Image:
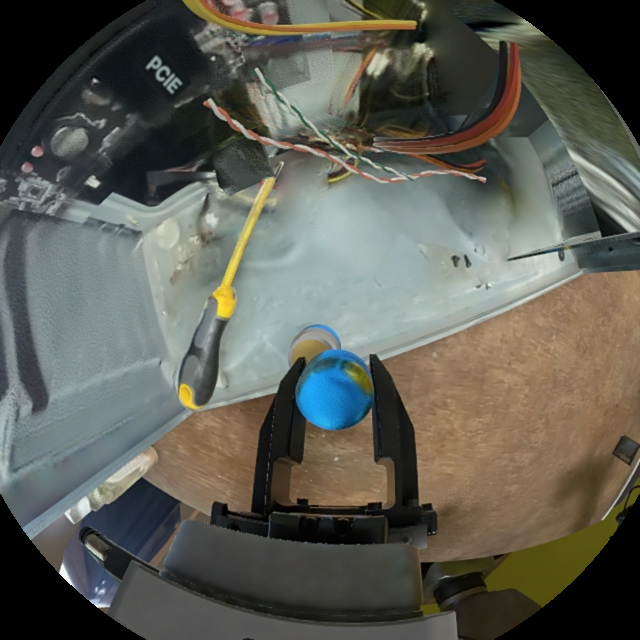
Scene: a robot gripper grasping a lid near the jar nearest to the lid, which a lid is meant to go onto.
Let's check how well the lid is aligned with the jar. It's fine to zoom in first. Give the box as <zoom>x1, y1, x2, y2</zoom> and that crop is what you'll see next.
<zoom>260, 290, 450, 480</zoom>
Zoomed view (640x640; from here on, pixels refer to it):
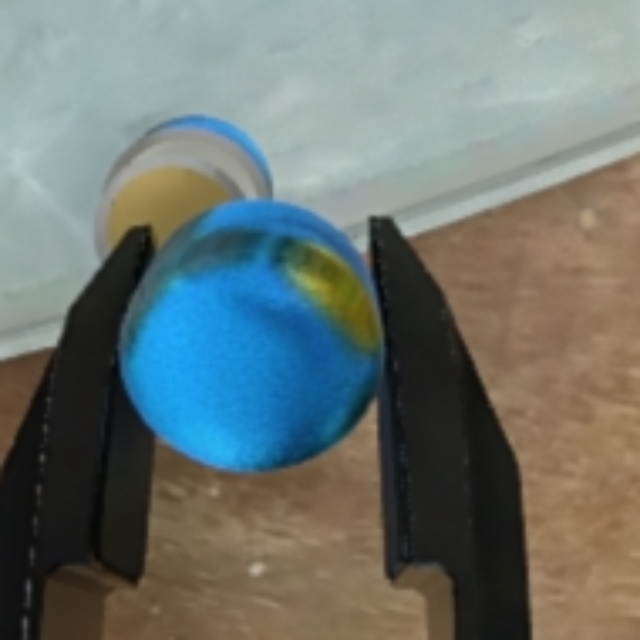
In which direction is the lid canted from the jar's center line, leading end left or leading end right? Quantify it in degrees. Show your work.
Leading end at (258, 309)
10 mm back along its center line: (254, 338)
If it were straight, that would be at (256, 334)
The difference has a component of 0.7 px left
At about 7.59 px/mm, that's 0.7 / 7.59 = 0.1 mm
Its tail end leans asin(0.1 / 10) = 1° that way, so its leading end points right
So: 1° right
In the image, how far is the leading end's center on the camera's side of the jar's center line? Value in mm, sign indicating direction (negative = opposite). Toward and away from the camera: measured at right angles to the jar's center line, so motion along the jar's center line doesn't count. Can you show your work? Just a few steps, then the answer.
Leading end at (258, 309), jar at (173, 235)
Gap along the axis ≈ 18.8 mm
Pushed straight on, it lands at (261, 272)
Its miss has a component of 12.2 px away from the camera
Scale that way ≈ 5.85 px/mm
Offset = 12.2 / 5.85 = 2.1 mm
So: -2.1
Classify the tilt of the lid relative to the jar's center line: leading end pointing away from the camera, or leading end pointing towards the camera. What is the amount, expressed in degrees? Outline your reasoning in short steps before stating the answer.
Leading end at (258, 309)
10 mm back along its center line: (254, 338)
If it were straight, that would be at (256, 334)
The difference has a component of 4.8 px away from the camera
At about 7.07 px/mm, that's 4.8 / 7.07 = 0.7 mm
Its tail end leans asin(0.7 / 10) = 4° that way, so its leading end points towards the camera
So: 4° towards
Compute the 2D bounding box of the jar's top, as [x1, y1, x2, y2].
[93, 154, 255, 312]
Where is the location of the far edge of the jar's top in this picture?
(153, 310)
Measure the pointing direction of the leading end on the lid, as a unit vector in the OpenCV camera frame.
[0.12, -0.15, 0.98]
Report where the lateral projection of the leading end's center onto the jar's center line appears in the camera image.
(157, 267)
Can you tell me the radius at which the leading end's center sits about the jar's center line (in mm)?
15.6
